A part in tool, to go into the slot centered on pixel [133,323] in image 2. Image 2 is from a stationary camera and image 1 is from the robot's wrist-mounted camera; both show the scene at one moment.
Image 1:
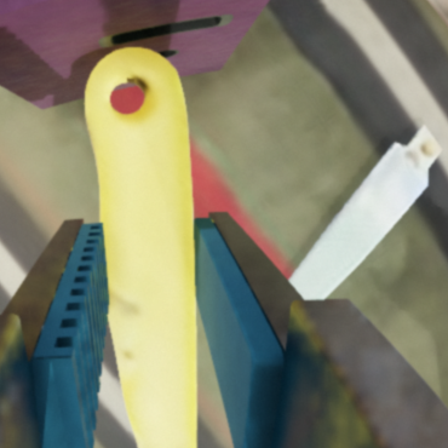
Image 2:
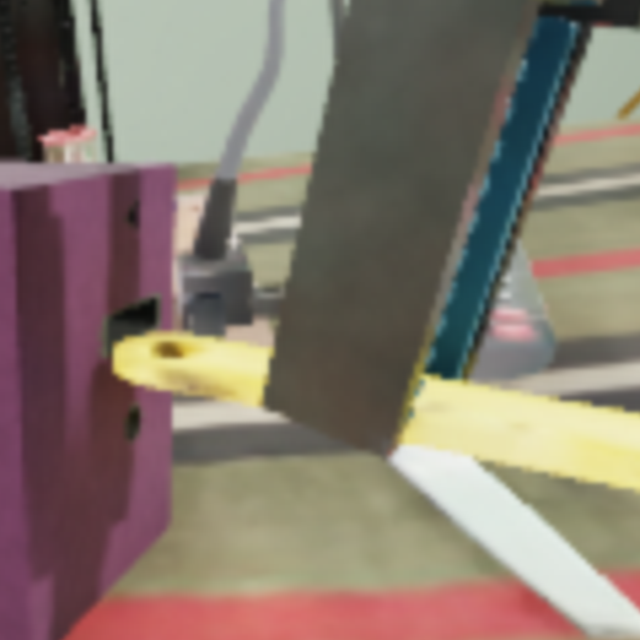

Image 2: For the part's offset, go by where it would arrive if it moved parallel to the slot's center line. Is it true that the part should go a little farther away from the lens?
Yes

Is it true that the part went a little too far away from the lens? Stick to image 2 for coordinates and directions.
No

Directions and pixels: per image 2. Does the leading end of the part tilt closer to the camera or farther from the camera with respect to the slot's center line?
farther

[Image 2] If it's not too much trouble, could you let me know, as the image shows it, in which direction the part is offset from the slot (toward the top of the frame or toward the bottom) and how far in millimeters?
Toward the bottom of the frame, 5 mm

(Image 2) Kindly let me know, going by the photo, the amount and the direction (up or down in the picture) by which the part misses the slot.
Down, 5 mm

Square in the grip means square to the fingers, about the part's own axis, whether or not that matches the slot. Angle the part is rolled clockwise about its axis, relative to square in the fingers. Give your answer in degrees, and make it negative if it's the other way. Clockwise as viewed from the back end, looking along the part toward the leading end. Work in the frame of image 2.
-1.4

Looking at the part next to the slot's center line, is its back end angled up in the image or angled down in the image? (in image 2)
down
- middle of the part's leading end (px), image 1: [129, 48]
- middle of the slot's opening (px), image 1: [166, 29]
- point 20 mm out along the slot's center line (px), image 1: [191, 130]
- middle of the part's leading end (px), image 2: [122, 349]
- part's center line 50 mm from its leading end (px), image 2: [440, 411]
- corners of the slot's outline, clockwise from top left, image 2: [106, 319], [158, 295], [158, 326], [106, 354]
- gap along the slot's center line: 1 mm
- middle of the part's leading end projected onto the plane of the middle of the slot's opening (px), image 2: [114, 348]
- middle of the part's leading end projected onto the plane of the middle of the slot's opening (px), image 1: [127, 41]

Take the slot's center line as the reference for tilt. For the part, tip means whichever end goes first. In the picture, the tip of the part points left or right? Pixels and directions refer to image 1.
right

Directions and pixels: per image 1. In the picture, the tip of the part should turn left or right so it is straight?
left
